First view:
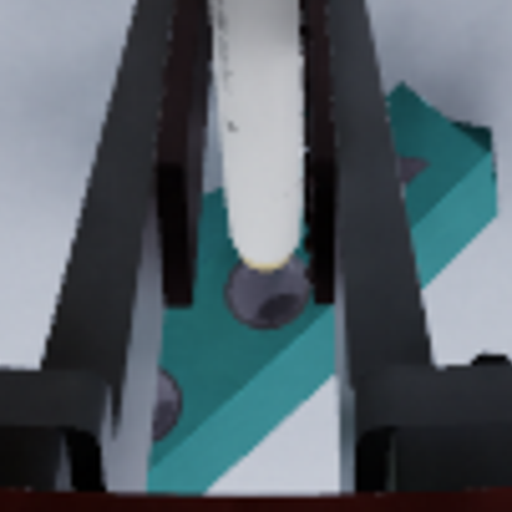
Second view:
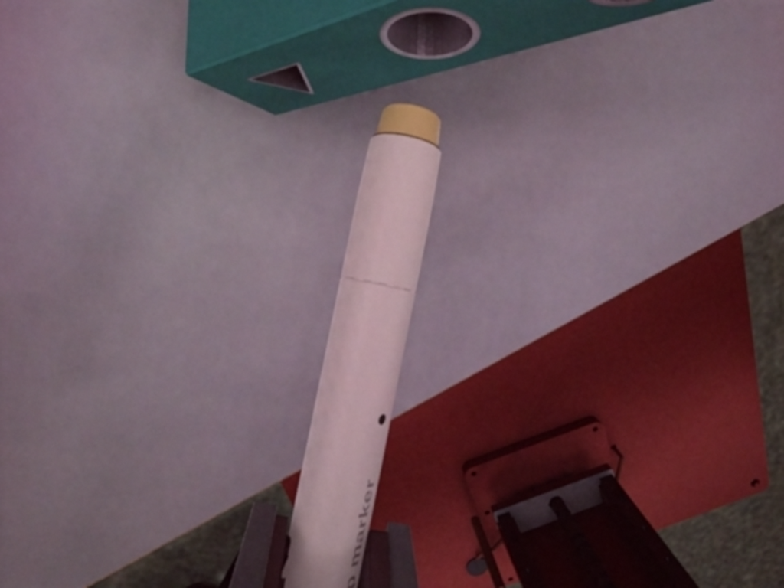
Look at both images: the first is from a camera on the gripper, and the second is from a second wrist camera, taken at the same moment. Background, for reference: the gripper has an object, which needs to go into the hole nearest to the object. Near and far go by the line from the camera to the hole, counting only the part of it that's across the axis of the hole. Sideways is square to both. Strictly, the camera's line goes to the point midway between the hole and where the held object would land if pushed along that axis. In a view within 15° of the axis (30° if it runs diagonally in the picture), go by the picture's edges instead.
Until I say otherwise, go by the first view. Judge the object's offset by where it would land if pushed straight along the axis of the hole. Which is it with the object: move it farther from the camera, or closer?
Move it closer to the camera, 2.3 mm.
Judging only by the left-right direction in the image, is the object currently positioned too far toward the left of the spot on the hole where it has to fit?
No
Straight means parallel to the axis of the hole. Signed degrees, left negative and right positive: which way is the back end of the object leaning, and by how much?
+10°
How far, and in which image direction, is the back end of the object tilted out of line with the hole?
10° to the right
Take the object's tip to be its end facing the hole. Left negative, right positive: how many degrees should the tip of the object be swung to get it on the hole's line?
10°
